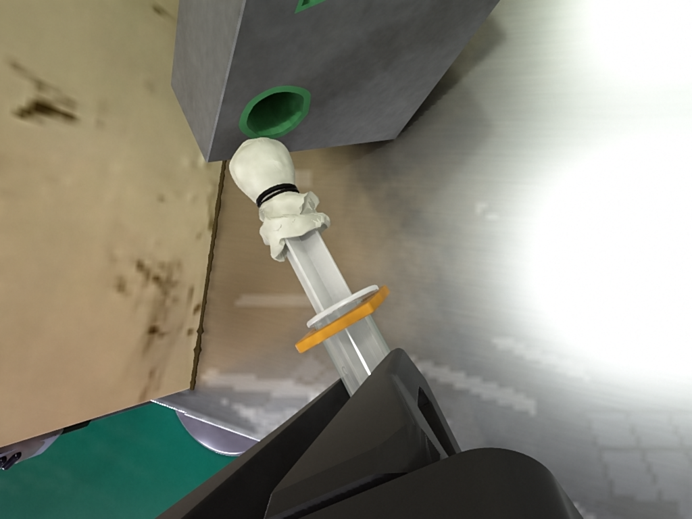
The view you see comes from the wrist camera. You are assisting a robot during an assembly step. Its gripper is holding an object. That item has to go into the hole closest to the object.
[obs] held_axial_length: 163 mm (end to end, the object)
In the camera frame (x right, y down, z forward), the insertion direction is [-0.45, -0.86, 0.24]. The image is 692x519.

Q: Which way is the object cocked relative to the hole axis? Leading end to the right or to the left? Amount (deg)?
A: 1 degree left
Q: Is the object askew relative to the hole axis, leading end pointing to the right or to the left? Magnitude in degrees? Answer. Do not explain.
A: 1 degree left
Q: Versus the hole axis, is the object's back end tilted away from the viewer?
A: Yes
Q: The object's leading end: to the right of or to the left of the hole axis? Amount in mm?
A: 11.8 mm left
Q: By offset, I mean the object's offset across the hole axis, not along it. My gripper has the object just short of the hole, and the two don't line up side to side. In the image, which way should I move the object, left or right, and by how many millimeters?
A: Right, 11.8 mm
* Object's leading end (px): (252, 146)
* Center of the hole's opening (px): (276, 114)
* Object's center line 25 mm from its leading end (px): (286, 211)
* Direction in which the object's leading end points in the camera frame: [-0.47, -0.86, 0.19]
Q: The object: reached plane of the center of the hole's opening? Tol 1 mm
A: No
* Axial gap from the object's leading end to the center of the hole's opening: 6.8 mm
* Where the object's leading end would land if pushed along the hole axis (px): (244, 130)
